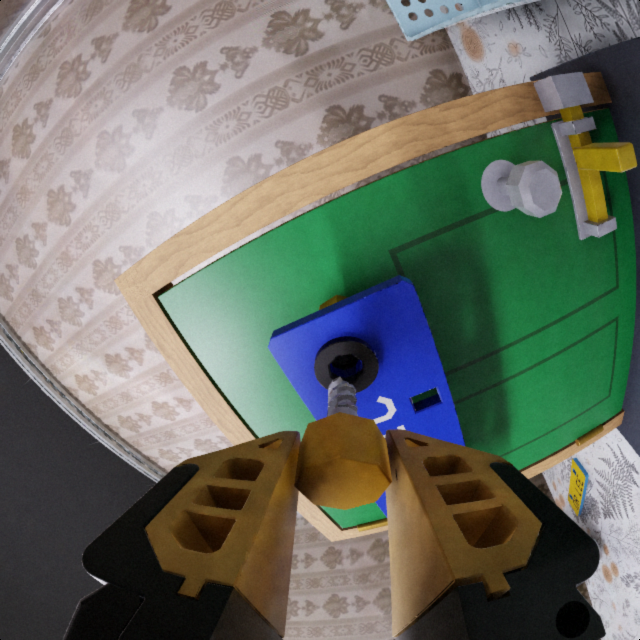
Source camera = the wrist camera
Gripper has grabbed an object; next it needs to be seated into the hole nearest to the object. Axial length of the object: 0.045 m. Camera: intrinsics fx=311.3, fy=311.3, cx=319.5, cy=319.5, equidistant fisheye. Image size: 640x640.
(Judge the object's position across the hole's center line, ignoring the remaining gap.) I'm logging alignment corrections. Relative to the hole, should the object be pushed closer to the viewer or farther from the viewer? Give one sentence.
It should be pushed closer to the viewer.
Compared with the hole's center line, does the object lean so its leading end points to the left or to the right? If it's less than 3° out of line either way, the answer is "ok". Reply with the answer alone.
ok
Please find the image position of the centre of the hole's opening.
[346, 369]
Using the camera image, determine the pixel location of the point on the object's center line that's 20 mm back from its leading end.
[342, 423]
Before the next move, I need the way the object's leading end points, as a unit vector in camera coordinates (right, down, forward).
[0.05, -0.42, 0.91]
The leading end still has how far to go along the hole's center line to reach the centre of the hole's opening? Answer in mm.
2.6 mm
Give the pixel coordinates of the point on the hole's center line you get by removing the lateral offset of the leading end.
[346, 373]
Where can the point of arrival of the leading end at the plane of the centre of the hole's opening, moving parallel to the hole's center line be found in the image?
[341, 382]
